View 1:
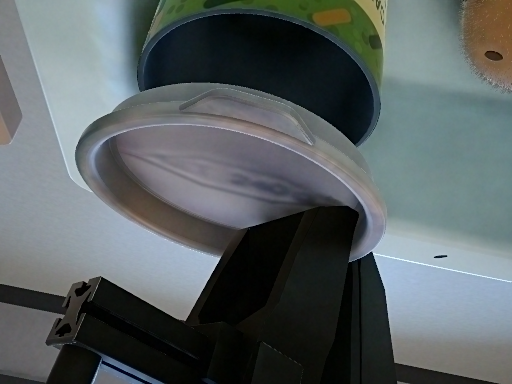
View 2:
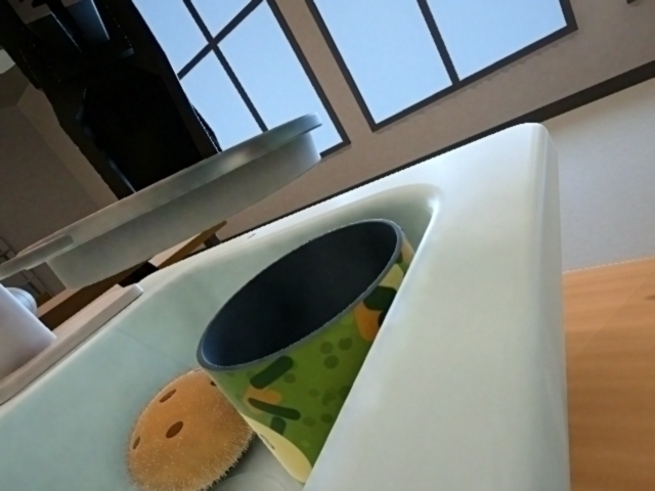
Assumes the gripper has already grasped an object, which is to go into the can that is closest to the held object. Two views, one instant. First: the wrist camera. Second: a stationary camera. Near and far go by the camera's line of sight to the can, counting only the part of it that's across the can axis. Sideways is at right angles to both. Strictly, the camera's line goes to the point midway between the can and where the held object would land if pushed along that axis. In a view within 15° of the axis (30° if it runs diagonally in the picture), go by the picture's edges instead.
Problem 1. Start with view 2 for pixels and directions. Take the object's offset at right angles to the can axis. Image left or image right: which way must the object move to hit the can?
Image right
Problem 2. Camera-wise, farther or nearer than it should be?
Nearer
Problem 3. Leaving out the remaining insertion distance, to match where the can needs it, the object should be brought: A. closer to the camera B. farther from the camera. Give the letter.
B
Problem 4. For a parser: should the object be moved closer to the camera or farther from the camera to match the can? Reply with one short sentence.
It should be moved farther from the camera.
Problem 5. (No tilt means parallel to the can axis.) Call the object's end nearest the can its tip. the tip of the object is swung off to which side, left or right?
left
